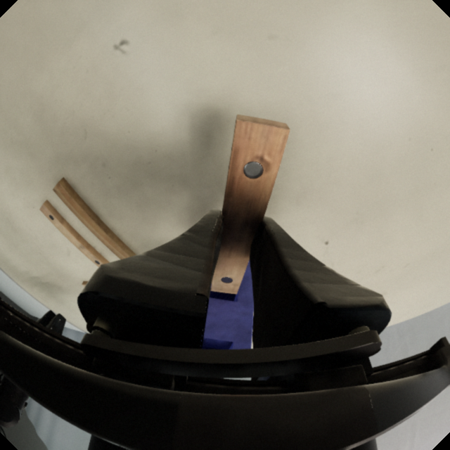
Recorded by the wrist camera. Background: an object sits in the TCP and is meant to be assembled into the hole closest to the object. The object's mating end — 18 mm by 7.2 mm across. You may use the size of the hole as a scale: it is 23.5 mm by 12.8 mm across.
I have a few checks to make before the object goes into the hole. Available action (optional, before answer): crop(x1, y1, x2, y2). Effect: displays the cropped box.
crop(190, 220, 290, 320)
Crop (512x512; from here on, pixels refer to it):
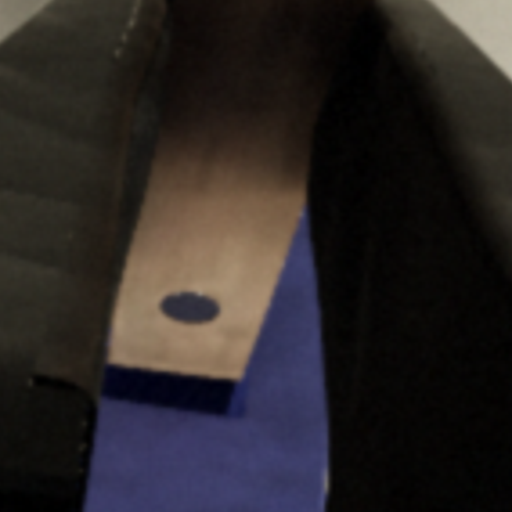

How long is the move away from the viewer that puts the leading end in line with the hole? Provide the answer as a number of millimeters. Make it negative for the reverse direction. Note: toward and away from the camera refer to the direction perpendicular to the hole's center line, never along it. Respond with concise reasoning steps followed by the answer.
Leading end at [176, 349], hole at [160, 363]
Gap along the axis ≈ 1.0 mm
Pushed straight in, it lands at [175, 353]
Its miss has a component of 13.0 px away from the viewer
Scale that way ≈ 6.52 px/mm
Offset = 13.0 / 6.52 = 2.0 mm
=> -2.0

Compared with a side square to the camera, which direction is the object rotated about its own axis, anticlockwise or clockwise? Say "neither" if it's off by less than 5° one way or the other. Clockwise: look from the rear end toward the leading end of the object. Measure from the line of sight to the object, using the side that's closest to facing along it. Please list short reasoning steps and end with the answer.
Across its leading end, its midline runs from [109, 340] to [242, 357]
Square to the camera, that would run from [110, 334] to [241, 364]
So it's rolled about 7° anticlockwise
=> Anticlockwise

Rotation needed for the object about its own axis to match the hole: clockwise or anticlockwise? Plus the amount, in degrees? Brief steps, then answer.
Across its leading end, its midline runs from [109, 340] to [242, 357]
Matched to the hole, that would run from [109, 338] to [242, 359]
So it's rolled about 2° anticlockwise
=> 2° clockwise
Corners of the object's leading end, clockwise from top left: [112, 317], [243, 334], [241, 381], [105, 364]
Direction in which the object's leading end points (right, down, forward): [-0.12, 0.71, 0.69]
